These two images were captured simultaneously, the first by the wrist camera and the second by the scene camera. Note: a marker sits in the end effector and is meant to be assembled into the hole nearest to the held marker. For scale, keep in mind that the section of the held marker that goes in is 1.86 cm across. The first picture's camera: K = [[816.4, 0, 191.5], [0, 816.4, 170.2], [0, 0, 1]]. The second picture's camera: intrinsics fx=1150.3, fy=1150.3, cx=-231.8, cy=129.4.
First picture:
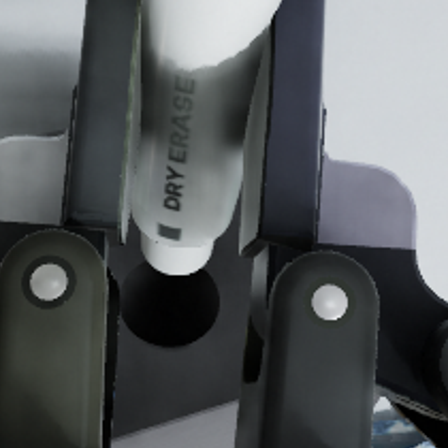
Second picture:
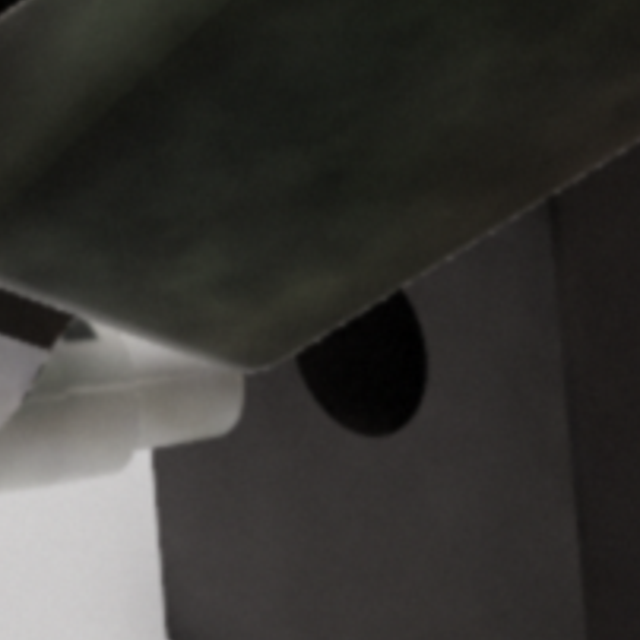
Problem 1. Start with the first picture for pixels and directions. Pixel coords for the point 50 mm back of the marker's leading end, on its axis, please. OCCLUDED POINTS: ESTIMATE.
[199, 58]
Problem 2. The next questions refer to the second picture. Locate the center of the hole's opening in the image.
[353, 343]
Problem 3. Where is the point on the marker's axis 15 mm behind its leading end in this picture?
[86, 388]
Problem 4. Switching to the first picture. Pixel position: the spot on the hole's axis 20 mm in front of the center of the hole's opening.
[173, 248]
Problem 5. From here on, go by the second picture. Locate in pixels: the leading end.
[210, 373]
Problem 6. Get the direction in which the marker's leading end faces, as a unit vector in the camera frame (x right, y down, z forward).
[0.97, -0.05, 0.24]
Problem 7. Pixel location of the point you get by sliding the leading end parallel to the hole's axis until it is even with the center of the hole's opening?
[346, 355]
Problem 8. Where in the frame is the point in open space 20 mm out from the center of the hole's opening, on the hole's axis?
[198, 363]
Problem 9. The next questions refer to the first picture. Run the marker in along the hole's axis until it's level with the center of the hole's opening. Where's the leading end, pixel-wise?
[172, 292]
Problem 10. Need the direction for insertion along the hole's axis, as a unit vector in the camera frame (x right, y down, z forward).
[-0.06, 0.60, 0.80]
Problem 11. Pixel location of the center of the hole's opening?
[169, 300]
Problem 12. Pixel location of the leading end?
[176, 246]
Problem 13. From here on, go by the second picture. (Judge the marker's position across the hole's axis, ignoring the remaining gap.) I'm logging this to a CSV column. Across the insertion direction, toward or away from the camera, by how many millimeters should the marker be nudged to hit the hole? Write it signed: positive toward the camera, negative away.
1.5
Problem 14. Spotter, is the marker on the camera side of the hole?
No
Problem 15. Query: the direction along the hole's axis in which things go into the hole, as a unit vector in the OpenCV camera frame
[0.97, -0.06, 0.25]
